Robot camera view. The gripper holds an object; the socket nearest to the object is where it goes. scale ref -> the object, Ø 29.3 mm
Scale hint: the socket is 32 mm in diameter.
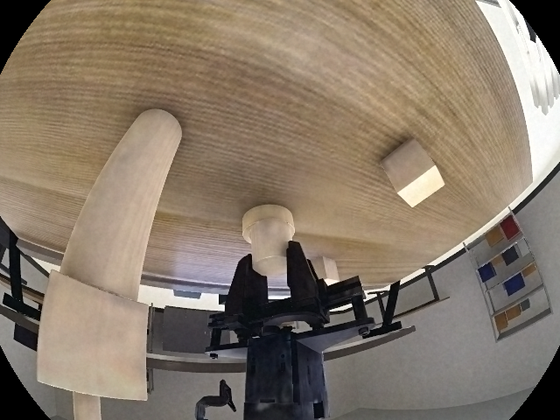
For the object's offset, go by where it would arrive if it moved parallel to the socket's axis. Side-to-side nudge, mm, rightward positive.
-1.6 mm

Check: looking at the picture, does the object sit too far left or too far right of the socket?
Too far right

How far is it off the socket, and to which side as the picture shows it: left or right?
1.6 mm to the right

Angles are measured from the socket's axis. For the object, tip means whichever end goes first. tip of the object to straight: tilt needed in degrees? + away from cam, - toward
-5.7°

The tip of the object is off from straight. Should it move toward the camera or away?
toward

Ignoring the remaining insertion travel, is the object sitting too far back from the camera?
No.
